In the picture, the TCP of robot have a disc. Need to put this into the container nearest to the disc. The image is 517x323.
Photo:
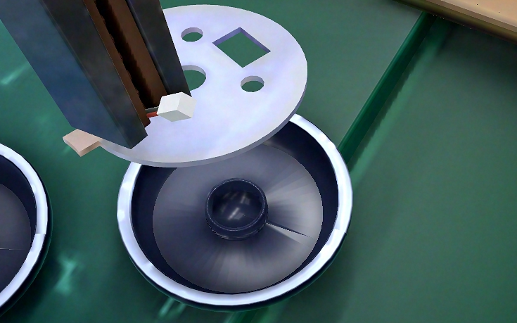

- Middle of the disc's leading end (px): (182, 87)
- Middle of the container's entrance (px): (233, 196)
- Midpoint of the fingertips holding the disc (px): (124, 100)
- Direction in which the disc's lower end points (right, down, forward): [0.07, 0.65, 0.75]
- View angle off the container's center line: 31 degrees
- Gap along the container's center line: 51 mm
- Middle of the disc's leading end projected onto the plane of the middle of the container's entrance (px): (210, 196)
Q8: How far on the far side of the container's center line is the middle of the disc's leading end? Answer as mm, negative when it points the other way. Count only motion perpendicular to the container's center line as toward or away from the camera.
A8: +2
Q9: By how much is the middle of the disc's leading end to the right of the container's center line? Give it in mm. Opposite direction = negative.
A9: -6
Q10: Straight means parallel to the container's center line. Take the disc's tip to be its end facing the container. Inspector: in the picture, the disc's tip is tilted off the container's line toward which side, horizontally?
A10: Left
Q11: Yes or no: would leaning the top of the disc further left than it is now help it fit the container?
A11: yes
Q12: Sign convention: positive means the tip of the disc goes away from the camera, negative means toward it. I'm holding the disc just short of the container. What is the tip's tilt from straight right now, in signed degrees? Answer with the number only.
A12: -9
